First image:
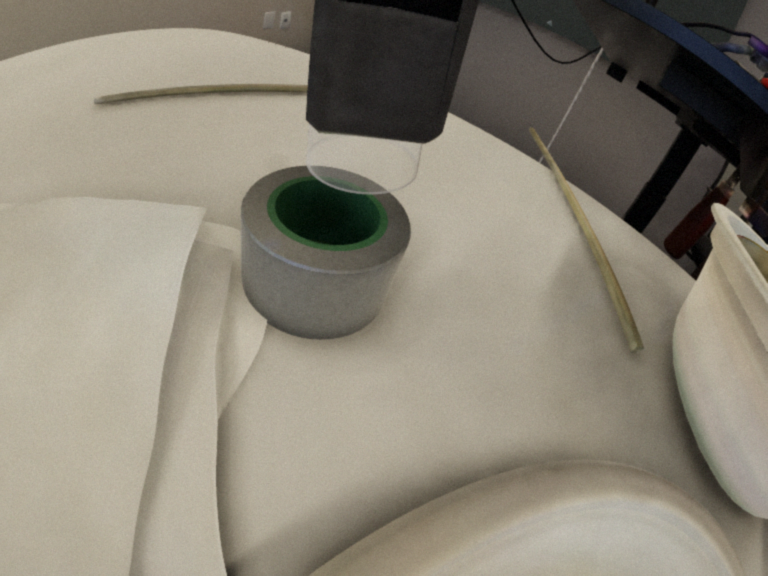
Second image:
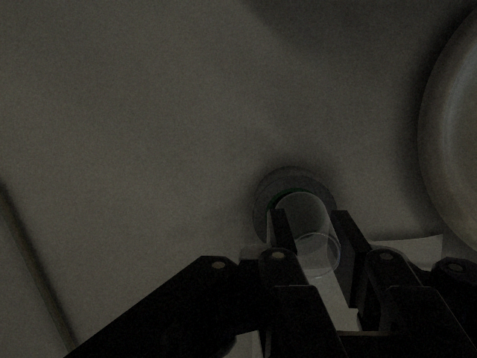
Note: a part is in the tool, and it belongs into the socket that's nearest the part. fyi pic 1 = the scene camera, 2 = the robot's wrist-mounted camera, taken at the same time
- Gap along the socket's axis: 14.4 mm
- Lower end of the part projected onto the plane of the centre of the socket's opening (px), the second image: (296, 207)
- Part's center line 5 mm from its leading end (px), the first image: (365, 141)
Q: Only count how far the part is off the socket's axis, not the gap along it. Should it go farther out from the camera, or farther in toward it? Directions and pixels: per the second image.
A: Farther out from the camera, 4.4 mm.
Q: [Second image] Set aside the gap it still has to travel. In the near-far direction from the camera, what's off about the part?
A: It's too near the camera.
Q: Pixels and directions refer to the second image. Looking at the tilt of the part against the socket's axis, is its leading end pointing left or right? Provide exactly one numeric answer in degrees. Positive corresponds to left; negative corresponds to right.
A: 1
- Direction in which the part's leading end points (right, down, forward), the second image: [-0.02, -0.34, 0.94]
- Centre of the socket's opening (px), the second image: (295, 217)
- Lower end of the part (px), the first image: (362, 161)
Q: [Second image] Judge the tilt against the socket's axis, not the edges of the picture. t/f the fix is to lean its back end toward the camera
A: true
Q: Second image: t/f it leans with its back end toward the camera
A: false
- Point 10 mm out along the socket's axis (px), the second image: (296, 223)
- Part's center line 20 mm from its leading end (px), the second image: (307, 237)
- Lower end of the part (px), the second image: (299, 216)
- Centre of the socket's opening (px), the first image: (328, 208)
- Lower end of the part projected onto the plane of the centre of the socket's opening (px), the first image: (348, 213)
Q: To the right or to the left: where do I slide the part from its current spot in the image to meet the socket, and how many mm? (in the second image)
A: To the left, 2.1 mm
